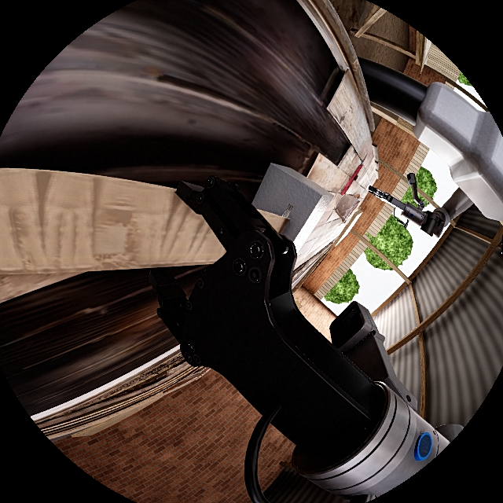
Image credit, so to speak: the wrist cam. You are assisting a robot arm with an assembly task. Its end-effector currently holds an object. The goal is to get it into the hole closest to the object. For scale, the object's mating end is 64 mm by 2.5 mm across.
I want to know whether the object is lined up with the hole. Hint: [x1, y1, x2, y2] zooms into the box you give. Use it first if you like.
[110, 120, 360, 370]
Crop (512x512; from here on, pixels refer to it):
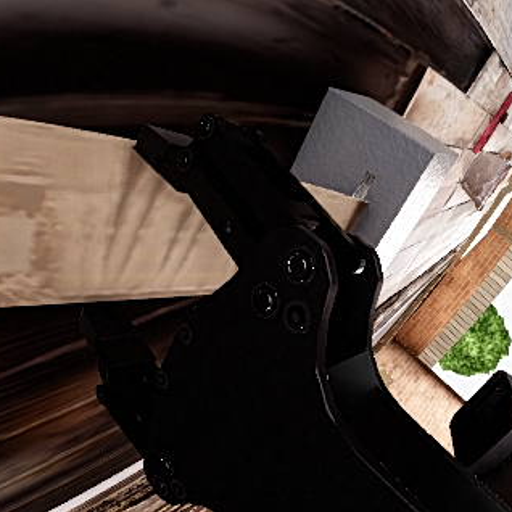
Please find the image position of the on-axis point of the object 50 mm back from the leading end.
(292, 241)
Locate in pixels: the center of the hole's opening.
(346, 218)
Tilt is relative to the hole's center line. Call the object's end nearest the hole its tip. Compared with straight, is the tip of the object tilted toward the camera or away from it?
The tip is tilted 4° away from the camera.
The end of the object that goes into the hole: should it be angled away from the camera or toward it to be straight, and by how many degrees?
Toward the camera, 4°
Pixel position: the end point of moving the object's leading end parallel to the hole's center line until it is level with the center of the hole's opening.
(349, 242)
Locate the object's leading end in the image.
(341, 245)
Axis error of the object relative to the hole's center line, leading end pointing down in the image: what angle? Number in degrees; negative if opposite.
13
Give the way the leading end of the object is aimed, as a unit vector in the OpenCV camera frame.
[0.61, -0.01, 0.79]
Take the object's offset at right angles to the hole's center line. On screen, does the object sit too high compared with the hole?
No
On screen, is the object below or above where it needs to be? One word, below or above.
below
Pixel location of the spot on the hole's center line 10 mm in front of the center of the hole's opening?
(338, 221)
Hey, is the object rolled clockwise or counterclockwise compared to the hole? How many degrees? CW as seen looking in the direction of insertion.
Counterclockwise, 3°
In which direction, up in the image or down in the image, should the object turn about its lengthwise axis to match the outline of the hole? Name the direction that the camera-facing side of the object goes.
Down
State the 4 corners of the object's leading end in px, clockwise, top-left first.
(366, 201), (369, 203), (317, 286), (314, 284)
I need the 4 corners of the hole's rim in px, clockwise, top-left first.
(366, 170), (376, 177), (327, 262), (319, 255)
